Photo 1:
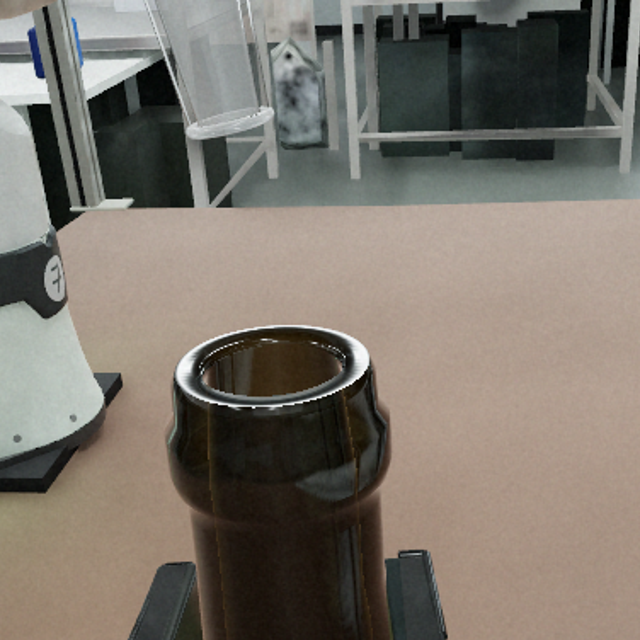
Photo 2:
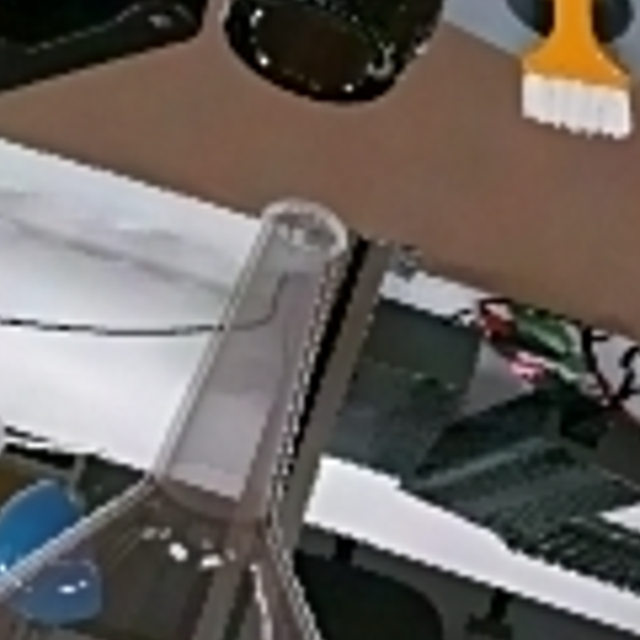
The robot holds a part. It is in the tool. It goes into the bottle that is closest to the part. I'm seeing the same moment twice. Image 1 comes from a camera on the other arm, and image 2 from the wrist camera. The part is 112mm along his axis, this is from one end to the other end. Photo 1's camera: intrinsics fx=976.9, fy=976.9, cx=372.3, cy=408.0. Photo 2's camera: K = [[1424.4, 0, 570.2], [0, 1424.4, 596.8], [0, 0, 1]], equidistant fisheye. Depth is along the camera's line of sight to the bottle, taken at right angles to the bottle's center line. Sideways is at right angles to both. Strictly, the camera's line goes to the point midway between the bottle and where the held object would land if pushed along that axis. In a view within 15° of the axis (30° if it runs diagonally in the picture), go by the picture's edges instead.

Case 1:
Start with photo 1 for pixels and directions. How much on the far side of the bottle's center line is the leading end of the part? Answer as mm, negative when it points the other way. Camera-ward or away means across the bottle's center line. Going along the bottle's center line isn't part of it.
10.4
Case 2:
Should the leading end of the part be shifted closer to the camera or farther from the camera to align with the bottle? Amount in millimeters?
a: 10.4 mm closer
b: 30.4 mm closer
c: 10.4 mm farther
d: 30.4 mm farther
a
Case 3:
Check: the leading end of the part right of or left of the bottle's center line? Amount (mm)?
2.2 mm left
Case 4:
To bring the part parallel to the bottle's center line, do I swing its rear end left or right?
right
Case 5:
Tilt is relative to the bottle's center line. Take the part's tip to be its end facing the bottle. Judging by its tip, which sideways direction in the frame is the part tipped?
Right
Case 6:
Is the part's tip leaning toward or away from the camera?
It's leaning toward the camera.
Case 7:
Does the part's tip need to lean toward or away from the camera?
It needs to lean away from the camera.
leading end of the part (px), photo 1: [232, 128]
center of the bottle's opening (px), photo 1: [272, 363]
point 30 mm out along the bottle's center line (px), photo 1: [250, 150]
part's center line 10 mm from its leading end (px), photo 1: [211, 52]
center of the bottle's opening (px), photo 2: [310, 50]
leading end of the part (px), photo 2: [305, 226]
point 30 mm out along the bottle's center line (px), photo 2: [241, 215]
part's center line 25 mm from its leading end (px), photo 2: [252, 374]
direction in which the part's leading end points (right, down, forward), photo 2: [0.18, -0.89, 0.41]
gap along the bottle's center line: 30.9 mm
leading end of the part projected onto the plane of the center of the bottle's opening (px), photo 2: [374, 52]
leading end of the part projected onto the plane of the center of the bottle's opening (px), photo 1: [255, 337]
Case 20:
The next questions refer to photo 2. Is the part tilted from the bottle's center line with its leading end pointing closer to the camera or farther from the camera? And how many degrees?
9.7° farther
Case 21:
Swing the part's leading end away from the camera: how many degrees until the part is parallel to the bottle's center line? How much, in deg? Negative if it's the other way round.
-9.7
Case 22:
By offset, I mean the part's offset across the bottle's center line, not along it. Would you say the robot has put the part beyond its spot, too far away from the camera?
No
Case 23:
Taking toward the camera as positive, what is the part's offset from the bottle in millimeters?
5.6 mm
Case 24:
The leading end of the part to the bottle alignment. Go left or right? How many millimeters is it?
9.0 mm left
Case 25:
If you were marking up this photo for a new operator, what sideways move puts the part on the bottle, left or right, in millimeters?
Left, 9.0 mm
